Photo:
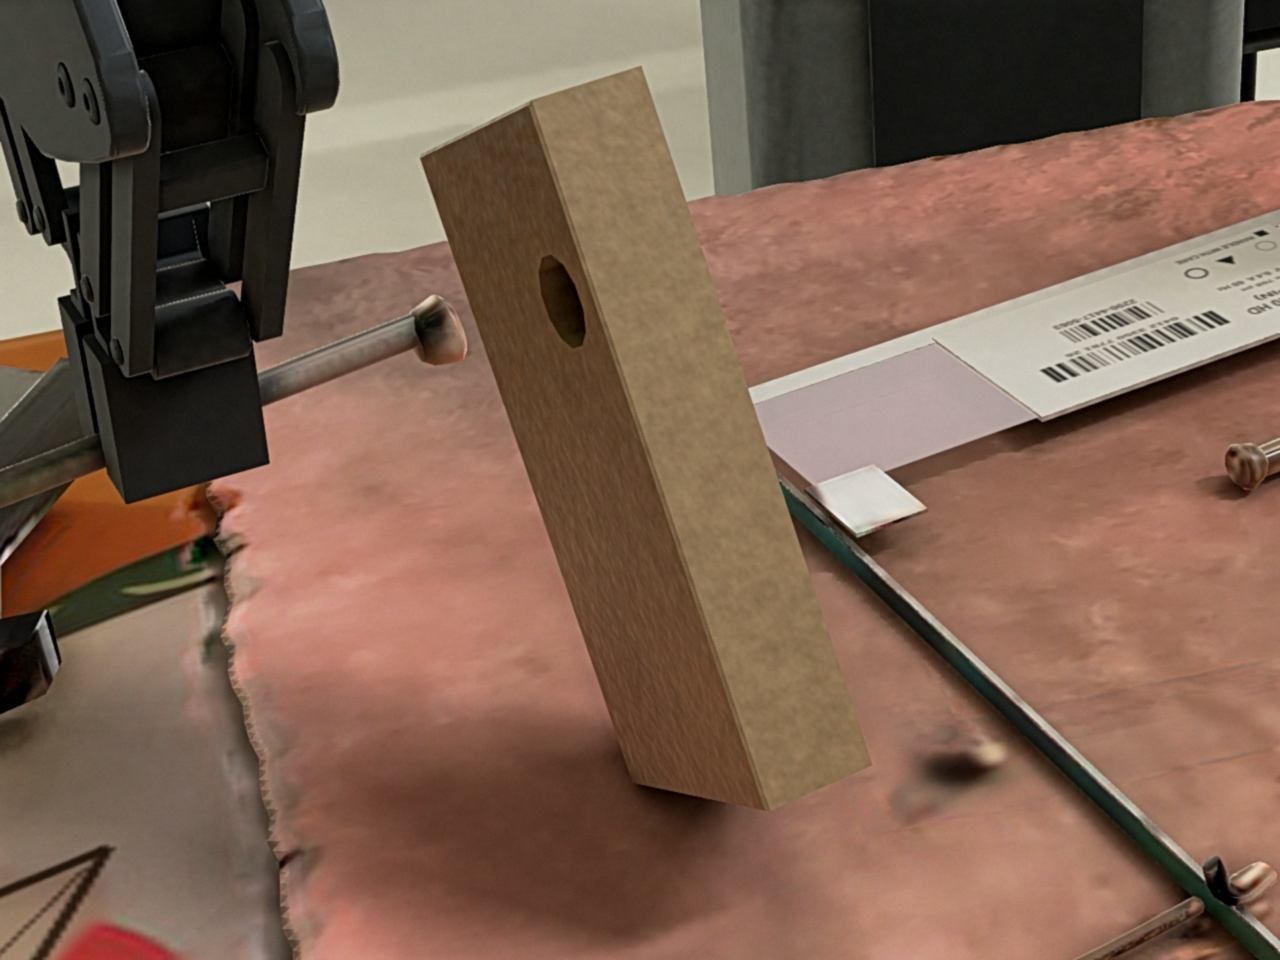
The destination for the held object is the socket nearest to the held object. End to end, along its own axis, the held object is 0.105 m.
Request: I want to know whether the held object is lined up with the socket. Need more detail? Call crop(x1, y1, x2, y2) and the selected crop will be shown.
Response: crop(230, 0, 720, 490)
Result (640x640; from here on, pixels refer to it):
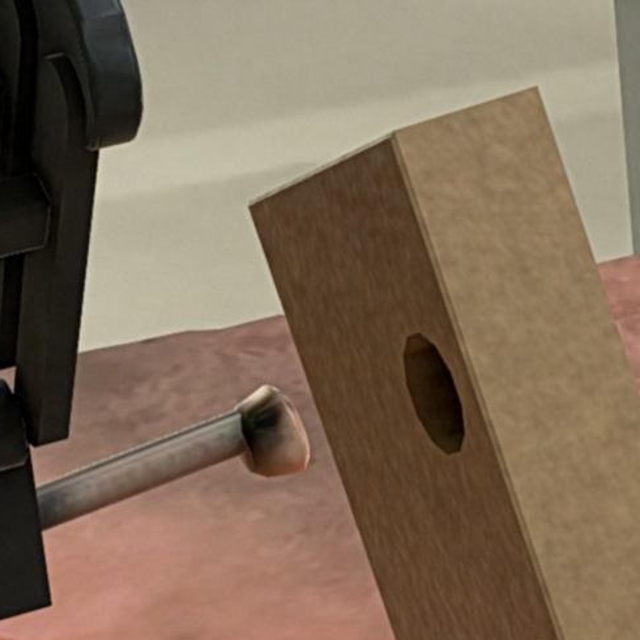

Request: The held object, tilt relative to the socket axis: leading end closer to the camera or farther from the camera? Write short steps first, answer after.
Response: If it were straight, the held object would be seen about 71° from end-on
It's seen about 75° from end-on
Its tail end leans 75 - 71 = 4° farther from the camera, so its leading end points closer to the camera
So: Closer

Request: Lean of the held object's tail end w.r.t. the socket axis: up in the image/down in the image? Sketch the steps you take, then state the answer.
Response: Leading end at (293, 425)
20 mm back along its center line: (105, 498)
If it were straight, that would be at (105, 490)
The difference has a component of 8.0 px down in the image
At about 10.51 px/mm, that's 8.0 / 10.51 = 0.8 mm
Its tail end leans asin(0.8 / 20) = 2° that way, so its leading end points up in the image
So: Down

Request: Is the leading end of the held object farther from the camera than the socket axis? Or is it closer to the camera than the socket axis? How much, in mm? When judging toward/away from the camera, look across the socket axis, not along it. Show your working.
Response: Leading end at (293, 425), socket at (433, 394)
Gap along the axis ≈ 17.8 mm
Pushed straight in, it lands at (454, 369)
Its miss has a component of 27.5 px closer to the camera
Scale that way ≈ 3.66 px/mm
Offset = 27.5 / 3.66 = 7.5 mm
So: 7.5 mm closer

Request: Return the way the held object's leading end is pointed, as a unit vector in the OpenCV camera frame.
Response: [0.88, -0.37, 0.29]

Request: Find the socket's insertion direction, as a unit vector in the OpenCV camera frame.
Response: [0.87, -0.33, 0.37]
